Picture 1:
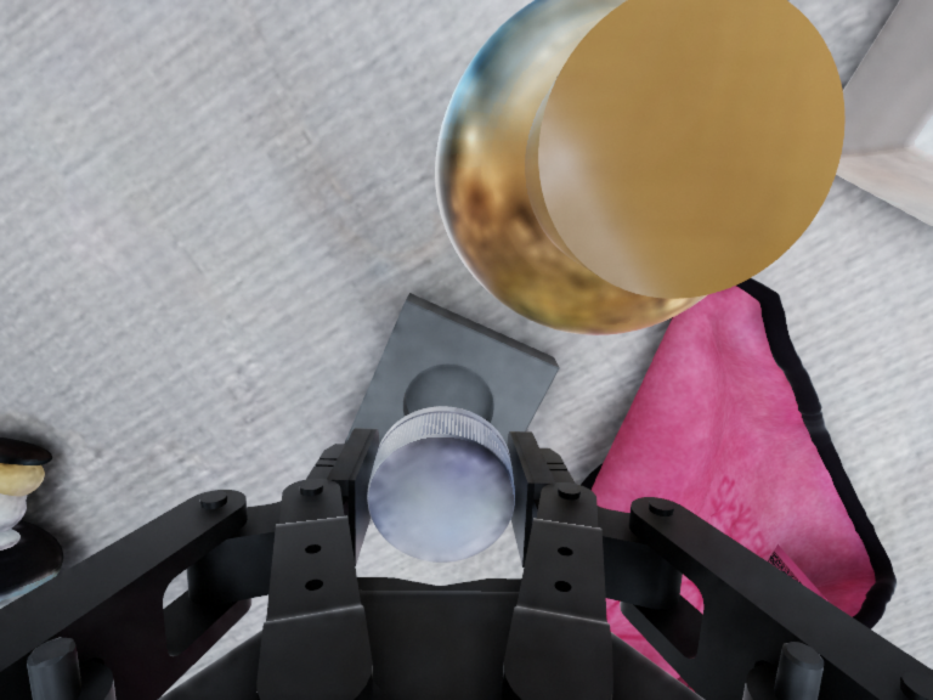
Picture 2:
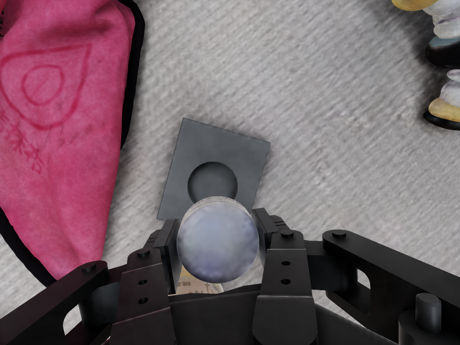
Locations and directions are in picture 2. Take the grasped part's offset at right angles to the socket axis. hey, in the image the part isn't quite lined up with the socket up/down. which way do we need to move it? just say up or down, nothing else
up
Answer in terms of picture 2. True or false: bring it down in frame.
False
